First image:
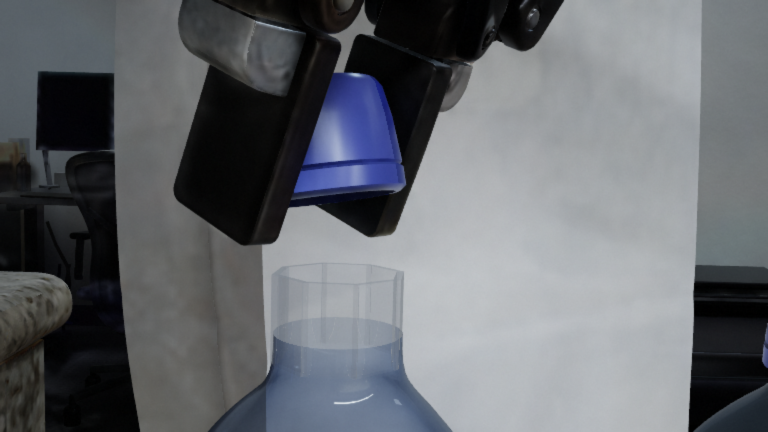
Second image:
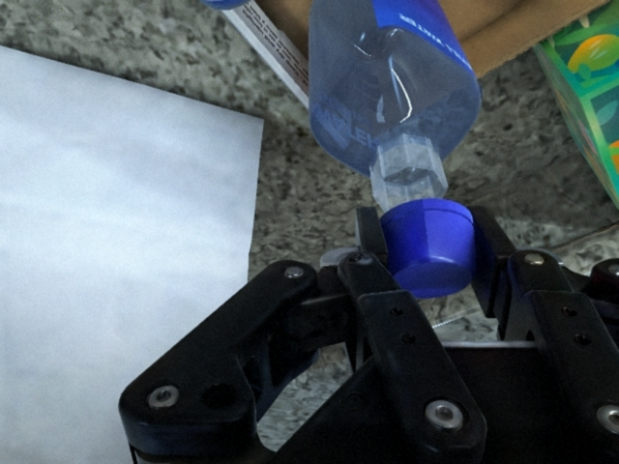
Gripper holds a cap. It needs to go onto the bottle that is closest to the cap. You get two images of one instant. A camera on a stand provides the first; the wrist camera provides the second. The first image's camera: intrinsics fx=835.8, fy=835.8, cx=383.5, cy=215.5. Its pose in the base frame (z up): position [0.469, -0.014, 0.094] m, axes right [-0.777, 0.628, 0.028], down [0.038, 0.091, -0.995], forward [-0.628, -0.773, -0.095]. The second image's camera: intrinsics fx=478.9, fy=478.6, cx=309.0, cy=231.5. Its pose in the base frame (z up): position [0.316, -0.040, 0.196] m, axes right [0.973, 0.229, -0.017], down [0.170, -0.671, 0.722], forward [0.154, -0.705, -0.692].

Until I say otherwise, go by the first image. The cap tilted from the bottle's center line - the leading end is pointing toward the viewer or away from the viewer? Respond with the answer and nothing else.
Toward
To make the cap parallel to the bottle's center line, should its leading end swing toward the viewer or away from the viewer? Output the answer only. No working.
Away
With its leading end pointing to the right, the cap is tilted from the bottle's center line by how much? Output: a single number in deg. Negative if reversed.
8
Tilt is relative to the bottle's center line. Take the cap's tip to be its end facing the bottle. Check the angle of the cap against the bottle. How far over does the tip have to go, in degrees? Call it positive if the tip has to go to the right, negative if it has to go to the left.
-8°
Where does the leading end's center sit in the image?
(324, 200)
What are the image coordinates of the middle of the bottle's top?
(339, 272)
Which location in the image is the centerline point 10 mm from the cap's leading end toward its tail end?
(317, 147)
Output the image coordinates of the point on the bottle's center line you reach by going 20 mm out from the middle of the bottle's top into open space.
(342, 168)
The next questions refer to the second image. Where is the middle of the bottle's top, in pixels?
(410, 191)
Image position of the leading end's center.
(423, 224)
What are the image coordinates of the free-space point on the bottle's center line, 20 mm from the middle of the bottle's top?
(418, 232)
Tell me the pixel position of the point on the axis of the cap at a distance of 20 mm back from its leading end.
(430, 277)
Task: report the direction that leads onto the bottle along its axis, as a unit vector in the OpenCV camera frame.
[0.02, -0.72, 0.69]
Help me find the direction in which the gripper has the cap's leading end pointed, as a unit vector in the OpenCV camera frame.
[0.02, -0.84, 0.54]
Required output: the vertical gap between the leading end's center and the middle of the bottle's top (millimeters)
14.0 mm
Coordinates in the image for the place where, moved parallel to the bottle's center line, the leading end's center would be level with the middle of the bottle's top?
(417, 196)
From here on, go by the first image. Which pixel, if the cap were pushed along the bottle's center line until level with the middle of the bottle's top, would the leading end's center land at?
(322, 273)
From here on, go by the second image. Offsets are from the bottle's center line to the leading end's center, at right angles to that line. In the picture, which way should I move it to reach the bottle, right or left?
left
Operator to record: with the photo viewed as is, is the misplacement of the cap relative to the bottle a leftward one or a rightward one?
Rightward
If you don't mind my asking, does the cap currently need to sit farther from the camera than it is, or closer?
closer
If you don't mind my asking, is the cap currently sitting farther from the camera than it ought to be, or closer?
farther
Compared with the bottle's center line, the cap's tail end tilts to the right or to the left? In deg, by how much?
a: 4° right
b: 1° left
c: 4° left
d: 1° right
c
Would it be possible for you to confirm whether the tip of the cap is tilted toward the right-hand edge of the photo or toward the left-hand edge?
It is tilted toward the right-hand edge.
